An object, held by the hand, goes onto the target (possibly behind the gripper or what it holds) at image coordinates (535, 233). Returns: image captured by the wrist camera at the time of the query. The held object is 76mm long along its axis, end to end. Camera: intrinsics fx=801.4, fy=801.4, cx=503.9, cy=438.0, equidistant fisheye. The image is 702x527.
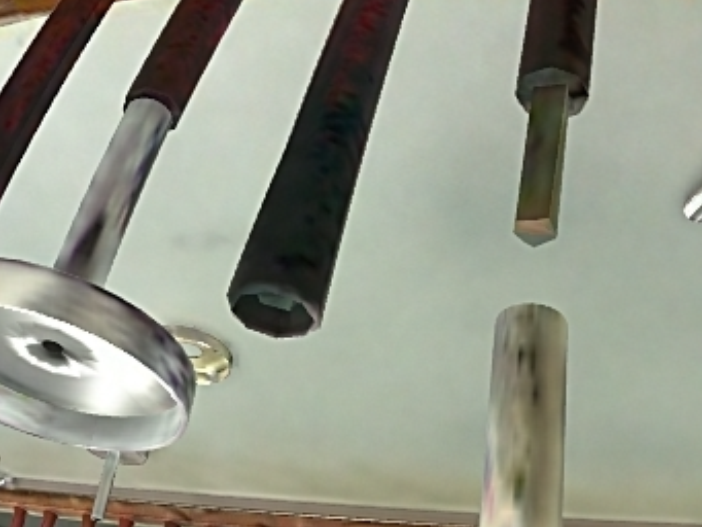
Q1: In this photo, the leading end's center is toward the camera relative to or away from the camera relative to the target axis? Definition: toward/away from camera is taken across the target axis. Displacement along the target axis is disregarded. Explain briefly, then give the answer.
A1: Leading end at [531, 325], target at [535, 233]
Gap along the axis ≈ 21.5 mm
Pushed straight on, it lands at [538, 228]
Its miss has a component of 6.1 px toward the camera
Scale that way ≈ 3.36 px/mm
Offset = 6.1 / 3.36 = 1.8 mm
Answer: toward

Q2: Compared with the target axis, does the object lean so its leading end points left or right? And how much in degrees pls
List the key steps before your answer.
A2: Leading end at [531, 325]
30 mm back along its center line: [522, 486]
If it were straight, that would be at [518, 490]
The difference has a component of 3.7 px right
At about 6.53 px/mm, that's 3.7 / 6.53 = 0.6 mm
Its rear end leans asin(0.6 / 30) = 1° that way, so its leading end points left
Answer: left, 1 deg

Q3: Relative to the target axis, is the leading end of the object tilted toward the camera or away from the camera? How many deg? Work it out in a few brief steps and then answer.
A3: If it were straight, the object would be seen about 58° from end-on
It's seen about 54° from end-on
Its rear end leans 58 - 54 = 4° toward the camera, so its leading end points away from the camera
Answer: away, 4 deg
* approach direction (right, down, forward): [0.08, -0.91, 0.41]
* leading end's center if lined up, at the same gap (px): [528, 330]
